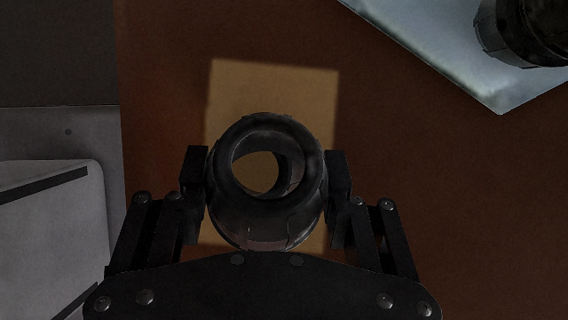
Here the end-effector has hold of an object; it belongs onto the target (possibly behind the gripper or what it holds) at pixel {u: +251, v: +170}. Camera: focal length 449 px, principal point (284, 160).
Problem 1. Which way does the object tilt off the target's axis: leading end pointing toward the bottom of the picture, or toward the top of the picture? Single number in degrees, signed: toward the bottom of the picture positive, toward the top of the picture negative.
26.9
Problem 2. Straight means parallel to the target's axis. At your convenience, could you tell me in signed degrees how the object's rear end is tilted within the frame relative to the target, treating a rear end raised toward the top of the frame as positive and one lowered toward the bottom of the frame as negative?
+26.9°
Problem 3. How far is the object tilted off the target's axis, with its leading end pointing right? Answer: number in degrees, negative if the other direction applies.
-7.8
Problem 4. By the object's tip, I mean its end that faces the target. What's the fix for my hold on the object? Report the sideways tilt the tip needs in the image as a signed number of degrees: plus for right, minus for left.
7.8°
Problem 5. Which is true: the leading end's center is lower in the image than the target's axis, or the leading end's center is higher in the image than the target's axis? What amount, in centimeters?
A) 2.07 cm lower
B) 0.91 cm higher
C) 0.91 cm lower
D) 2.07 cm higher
C
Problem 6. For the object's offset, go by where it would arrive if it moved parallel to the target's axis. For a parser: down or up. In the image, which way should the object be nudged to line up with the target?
up
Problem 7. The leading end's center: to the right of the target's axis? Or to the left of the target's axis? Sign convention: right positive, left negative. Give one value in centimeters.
0.73
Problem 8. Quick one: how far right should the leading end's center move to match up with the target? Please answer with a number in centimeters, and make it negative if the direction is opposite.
-0.73
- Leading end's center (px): (265, 197)
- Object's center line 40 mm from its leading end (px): (267, 167)
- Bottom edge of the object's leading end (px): (266, 256)
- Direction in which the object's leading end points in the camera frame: [-0.06, 0.32, 0.95]
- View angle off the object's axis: 13.9 degrees
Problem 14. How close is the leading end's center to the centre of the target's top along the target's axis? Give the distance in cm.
Hard to tell from nearly end-on: probably 0.50 to 2.50 cm. A look from the side would settle it.
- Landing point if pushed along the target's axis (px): (268, 191)
